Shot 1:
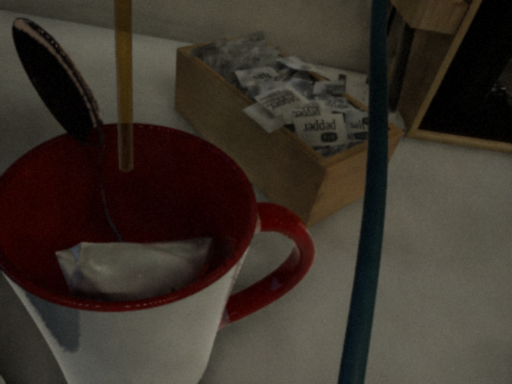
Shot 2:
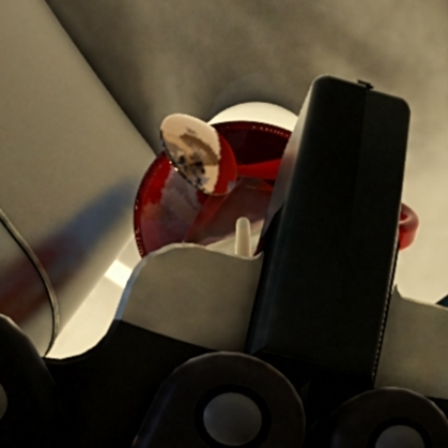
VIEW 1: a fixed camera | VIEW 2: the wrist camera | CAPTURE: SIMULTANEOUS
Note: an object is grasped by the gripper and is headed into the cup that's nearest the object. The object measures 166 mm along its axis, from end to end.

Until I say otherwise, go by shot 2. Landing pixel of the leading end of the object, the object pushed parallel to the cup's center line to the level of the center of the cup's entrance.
(244, 216)
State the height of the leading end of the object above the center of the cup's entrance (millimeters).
7.0 mm
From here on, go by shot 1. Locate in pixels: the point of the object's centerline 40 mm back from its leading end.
(123, 53)
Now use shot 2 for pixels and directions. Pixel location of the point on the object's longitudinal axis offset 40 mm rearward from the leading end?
(243, 249)
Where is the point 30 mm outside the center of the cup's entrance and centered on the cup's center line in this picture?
(237, 262)
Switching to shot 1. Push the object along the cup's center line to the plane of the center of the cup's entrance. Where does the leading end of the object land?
(127, 183)
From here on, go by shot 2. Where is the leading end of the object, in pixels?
(243, 222)
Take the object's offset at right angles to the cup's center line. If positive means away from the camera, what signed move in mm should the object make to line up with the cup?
+6.3 mm
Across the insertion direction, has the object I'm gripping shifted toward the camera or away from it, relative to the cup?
It has shifted toward the camera.
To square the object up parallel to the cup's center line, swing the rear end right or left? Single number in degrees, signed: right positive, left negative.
-3
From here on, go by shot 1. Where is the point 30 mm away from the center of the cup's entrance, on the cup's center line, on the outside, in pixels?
(128, 124)
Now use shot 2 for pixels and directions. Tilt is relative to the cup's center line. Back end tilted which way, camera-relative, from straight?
Toward the camera.
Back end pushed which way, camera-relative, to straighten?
Away from the camera.
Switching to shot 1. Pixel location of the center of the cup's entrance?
(132, 195)
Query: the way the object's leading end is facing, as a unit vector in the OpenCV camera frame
[-0.16, 0.82, 0.55]
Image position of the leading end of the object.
(126, 168)
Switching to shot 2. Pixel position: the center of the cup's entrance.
(244, 231)
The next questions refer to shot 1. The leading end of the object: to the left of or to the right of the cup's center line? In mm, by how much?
Left, 1.4 mm
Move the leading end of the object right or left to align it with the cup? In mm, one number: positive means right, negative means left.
+1.4
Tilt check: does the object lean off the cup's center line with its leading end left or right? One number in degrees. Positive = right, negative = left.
-2
